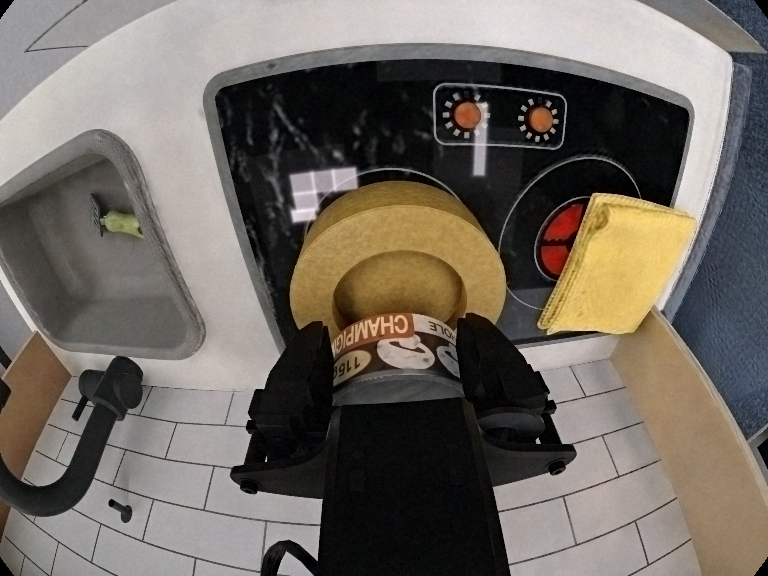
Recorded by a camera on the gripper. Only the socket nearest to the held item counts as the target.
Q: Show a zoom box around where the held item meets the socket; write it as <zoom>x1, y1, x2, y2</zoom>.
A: <zoom>270, 200, 490, 420</zoom>
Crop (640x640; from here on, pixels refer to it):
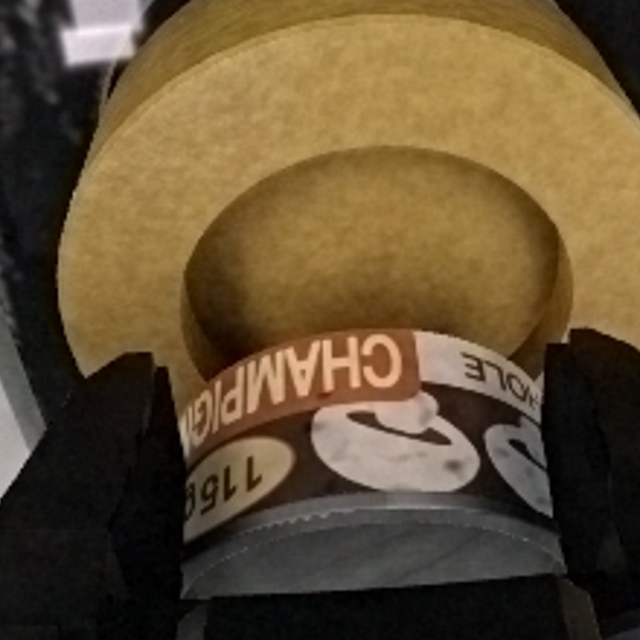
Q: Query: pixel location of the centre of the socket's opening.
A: (378, 318)
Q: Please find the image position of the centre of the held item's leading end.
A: (364, 452)
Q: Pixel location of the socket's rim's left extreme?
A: (182, 336)
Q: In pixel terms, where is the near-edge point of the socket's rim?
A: (363, 146)
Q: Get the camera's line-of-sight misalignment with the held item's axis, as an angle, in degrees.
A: 56°
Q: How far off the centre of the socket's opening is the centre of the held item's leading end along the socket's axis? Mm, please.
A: 11.5 mm
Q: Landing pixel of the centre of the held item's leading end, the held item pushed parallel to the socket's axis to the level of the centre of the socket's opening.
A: (360, 403)
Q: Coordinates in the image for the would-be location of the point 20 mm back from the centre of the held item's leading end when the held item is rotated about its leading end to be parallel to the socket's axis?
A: (371, 548)
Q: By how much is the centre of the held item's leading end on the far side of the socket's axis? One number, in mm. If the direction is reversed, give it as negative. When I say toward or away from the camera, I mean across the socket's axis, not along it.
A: 19.5
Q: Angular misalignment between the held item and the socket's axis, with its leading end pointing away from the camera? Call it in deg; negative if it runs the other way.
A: -7
